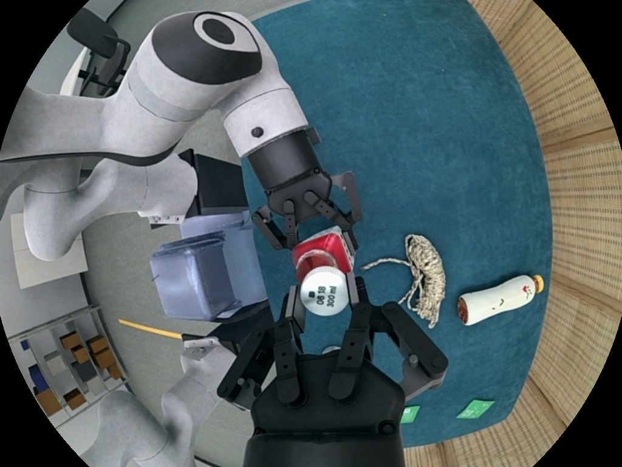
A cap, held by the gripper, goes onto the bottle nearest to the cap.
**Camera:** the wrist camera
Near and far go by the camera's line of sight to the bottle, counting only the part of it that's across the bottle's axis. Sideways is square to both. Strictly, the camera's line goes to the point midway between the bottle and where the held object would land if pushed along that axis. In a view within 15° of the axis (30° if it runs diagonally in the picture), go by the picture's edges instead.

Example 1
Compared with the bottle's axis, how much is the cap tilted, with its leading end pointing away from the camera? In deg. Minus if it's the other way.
-2

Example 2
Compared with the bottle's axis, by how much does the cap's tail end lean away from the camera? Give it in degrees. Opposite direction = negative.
2

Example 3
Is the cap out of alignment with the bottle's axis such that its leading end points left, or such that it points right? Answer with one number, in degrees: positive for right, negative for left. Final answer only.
-7

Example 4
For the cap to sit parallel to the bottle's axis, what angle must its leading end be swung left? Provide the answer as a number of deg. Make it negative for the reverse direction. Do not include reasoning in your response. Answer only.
-7

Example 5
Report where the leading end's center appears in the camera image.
(326, 286)

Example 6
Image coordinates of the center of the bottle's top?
(316, 270)

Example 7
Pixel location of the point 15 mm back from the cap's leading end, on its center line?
(324, 294)

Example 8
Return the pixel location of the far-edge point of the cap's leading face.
(315, 303)

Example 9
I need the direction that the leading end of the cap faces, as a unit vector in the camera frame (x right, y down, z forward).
[0.14, -0.21, 0.97]

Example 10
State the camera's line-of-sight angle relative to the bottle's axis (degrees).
20°

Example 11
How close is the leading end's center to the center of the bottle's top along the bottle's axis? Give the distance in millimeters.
Unclear from this far: probably 15 to 39 mm. A closer look would settle it.

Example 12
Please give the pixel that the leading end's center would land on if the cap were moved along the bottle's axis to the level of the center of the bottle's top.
(330, 276)
